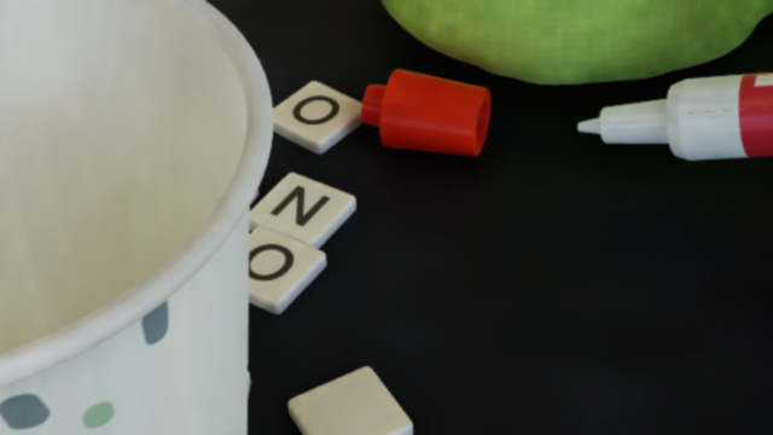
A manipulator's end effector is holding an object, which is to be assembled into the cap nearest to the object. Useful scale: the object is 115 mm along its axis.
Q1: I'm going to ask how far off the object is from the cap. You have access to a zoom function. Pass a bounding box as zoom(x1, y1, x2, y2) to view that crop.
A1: zoom(380, 0, 740, 360)
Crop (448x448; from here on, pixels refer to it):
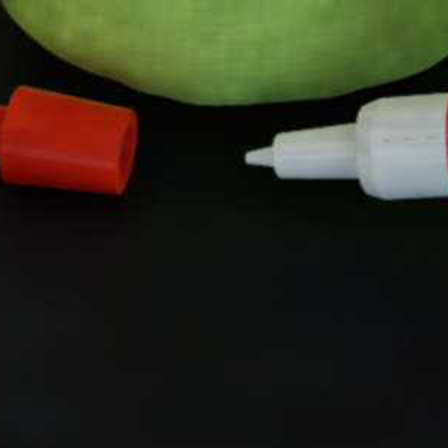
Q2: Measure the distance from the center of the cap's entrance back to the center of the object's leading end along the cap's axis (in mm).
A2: 22.7 mm
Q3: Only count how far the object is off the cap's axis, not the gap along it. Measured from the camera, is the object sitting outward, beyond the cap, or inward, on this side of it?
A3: Inward
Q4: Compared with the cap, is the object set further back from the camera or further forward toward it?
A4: Further forward
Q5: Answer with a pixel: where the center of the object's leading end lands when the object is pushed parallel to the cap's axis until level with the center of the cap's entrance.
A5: (125, 139)
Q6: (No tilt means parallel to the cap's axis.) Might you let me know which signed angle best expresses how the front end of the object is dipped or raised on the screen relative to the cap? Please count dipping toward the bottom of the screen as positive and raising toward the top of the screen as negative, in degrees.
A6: +12.3°
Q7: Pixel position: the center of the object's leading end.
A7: (246, 158)
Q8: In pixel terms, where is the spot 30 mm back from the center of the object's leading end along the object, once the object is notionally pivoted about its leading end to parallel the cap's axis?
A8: (412, 184)
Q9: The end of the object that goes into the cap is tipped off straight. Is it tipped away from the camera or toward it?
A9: away
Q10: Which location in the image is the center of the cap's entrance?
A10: (126, 152)
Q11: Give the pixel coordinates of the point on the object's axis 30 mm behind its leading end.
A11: (410, 147)
